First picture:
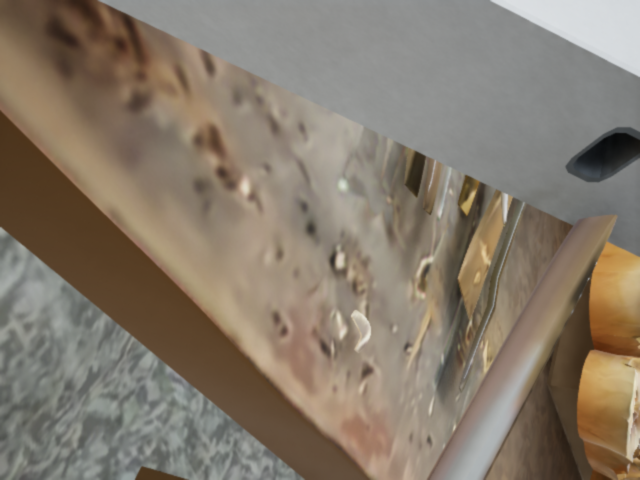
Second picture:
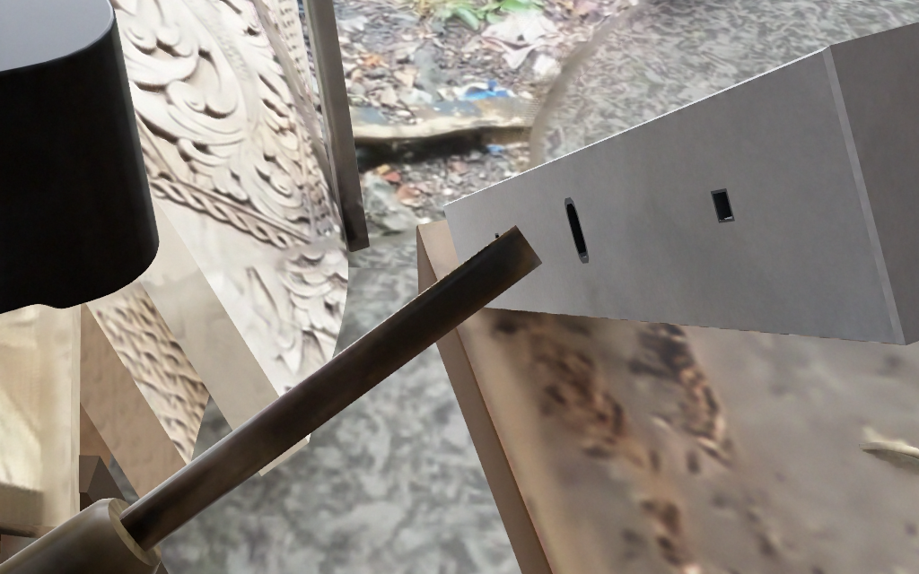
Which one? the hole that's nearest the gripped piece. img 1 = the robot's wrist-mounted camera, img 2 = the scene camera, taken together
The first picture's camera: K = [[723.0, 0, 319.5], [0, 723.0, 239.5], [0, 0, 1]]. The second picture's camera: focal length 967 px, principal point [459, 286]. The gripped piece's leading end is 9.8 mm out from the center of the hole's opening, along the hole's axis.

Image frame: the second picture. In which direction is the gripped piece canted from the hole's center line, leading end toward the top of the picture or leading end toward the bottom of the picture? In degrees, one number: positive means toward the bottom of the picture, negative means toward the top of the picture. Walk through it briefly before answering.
Leading end at [529, 244]
50 mm back along its center line: [312, 402]
If it were straight, that would be at [268, 319]
The difference has a component of 93.3 px toward the bottom of the picture
At about 5.5 px/mm, that's 93.3 / 5.5 = 17.0 mm
Its rear end leans asin(17.0 / 50) = 20° that way, so its leading end points toward the top of the picture
=> -20
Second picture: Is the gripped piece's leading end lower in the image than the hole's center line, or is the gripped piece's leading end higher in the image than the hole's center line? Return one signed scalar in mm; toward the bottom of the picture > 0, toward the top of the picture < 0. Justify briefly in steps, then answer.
Leading end at [529, 244], hole at [576, 230]
Gap along the axis ≈ 9.8 mm
Pushed straight in, it lands at [576, 230]
Its miss has a component of 0.4 px toward the top of the picture
Scale that way ≈ 5.26 px/mm
Offset = 0.4 / 5.26 = 0.1 mm
=> -0.1
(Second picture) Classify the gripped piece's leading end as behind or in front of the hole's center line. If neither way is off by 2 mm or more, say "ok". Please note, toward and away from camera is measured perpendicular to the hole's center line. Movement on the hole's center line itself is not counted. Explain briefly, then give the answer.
The second picture: leading end at [529, 244], hole at [576, 230]
The first picture: leading end at [597, 217], hole at [607, 156]
Let g be the gap along the axis, d the offset away from the second picture's camera, and s the offset downward in the second picture
s ≈ -0.1 mm
In the second picture it looks 9.2 mm out along the axis: 0.94 g + 0.33 d = 9.2
In the first picture it looks 0.1 mm across the axis (right is positive): -0.88 d - 0.48 s = 0.1
Solving: g = 9.8 mm, d = -0.1 mm
=> ok
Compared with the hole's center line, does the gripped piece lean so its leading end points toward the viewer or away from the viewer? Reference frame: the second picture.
Toward
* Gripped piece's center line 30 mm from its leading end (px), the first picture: [482, 429]
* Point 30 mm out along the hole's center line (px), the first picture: [570, 365]
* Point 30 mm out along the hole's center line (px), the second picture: [427, 274]
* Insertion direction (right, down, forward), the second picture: [0.94, -0.28, 0.20]
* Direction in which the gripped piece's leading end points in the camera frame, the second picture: [0.81, -0.59, 0.05]
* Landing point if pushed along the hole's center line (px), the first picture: [607, 156]
